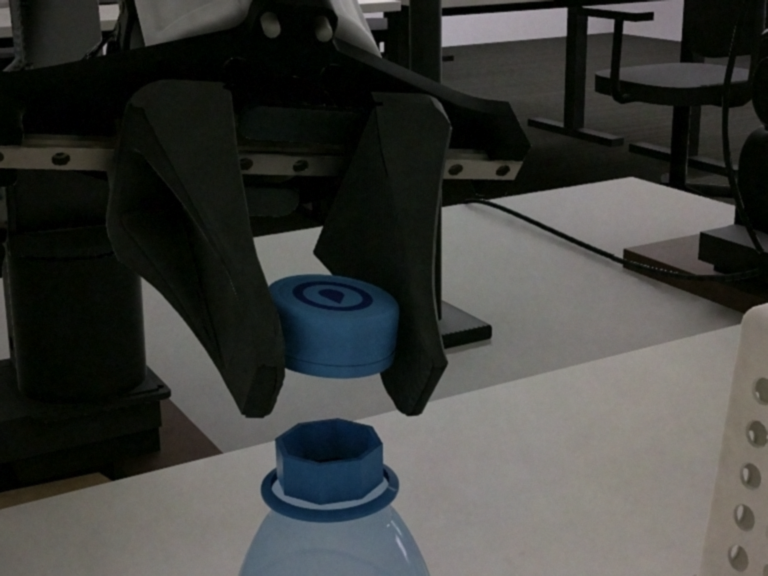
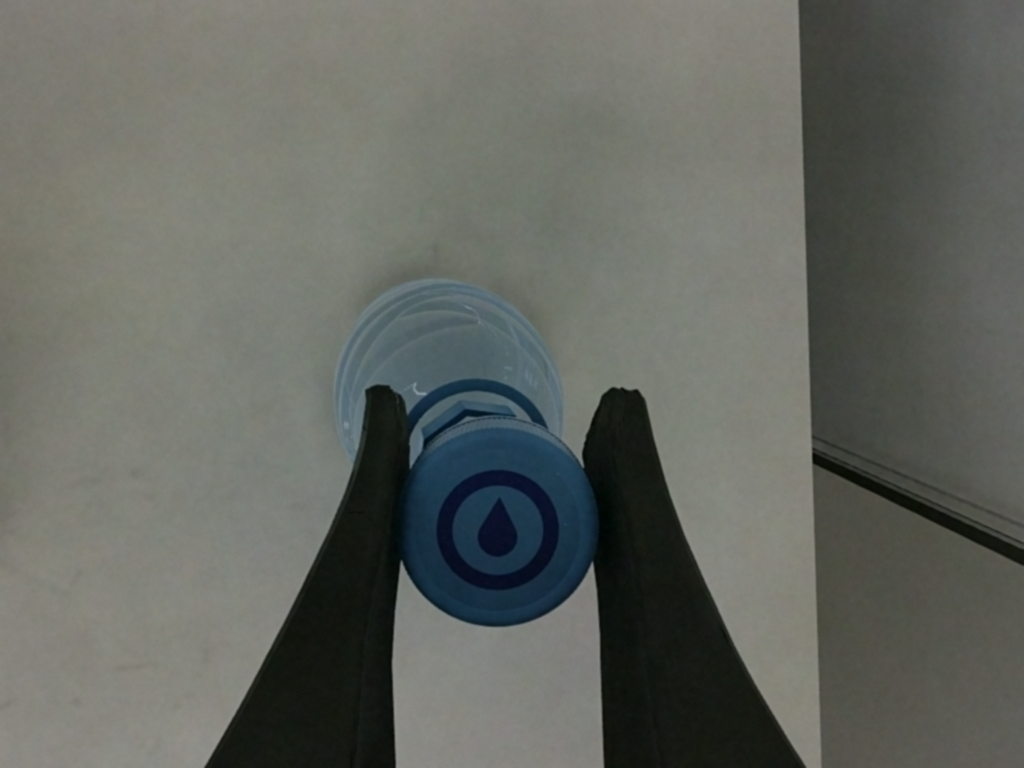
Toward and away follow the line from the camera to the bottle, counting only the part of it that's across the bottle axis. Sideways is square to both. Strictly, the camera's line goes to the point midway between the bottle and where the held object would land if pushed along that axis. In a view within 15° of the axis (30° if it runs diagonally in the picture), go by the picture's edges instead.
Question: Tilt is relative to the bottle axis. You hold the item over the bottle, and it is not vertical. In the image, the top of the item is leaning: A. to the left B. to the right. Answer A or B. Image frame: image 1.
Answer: B
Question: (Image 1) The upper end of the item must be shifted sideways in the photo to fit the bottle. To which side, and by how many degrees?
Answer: Left, 8°
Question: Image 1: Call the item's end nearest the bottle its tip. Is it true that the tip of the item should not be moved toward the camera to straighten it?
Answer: No
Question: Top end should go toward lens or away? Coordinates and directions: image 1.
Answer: away
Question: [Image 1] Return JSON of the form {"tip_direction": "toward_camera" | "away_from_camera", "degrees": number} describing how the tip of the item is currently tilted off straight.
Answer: {"tip_direction": "away_from_camera", "degrees": 2}
